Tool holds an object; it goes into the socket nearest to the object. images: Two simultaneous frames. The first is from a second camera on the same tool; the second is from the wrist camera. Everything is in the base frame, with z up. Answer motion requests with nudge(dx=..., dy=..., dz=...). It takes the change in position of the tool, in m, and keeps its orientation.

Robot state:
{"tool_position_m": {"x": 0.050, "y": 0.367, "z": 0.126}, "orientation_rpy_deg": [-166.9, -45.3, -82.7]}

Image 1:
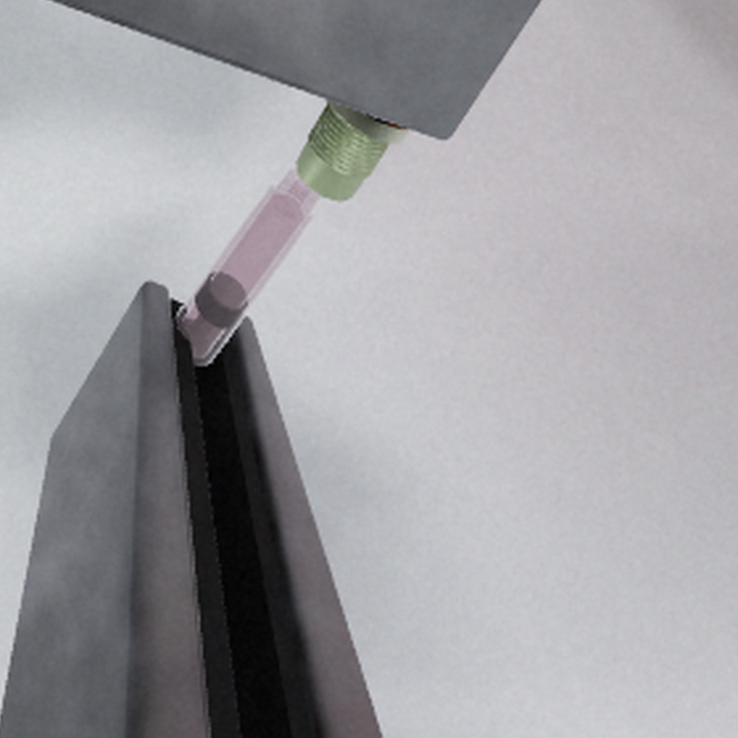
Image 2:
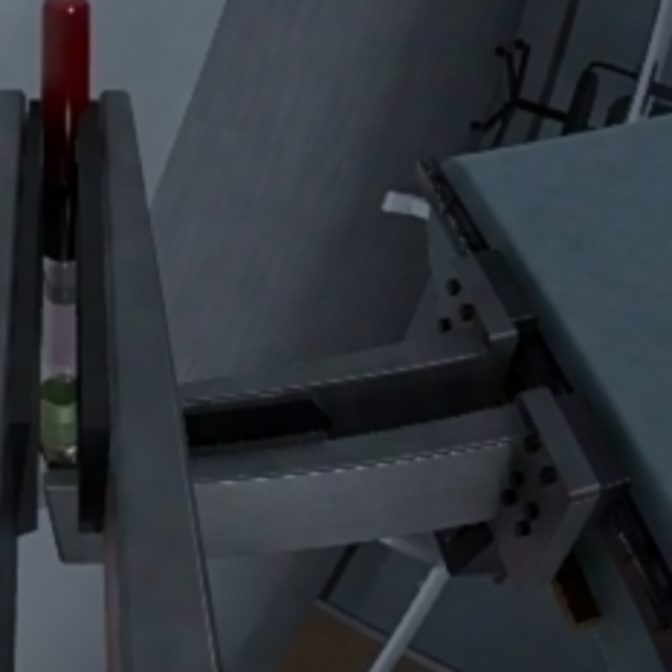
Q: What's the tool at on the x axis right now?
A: 0.050 m

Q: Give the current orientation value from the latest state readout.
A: [-166.9, -45.3, -82.7]
